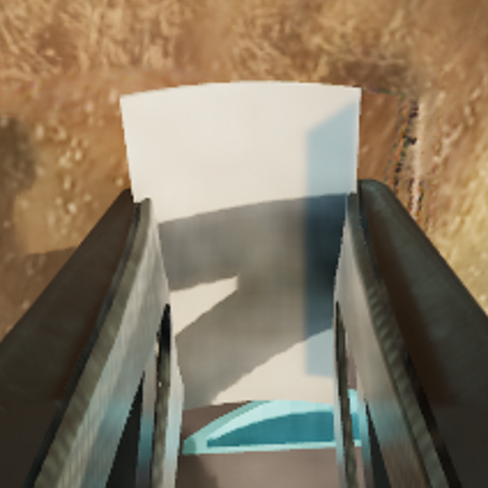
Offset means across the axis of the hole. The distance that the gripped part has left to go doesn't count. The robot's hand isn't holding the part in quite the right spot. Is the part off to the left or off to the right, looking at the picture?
It's off to the left.
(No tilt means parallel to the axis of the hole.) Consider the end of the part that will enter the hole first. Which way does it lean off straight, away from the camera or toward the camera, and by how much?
Away from the camera, 6°
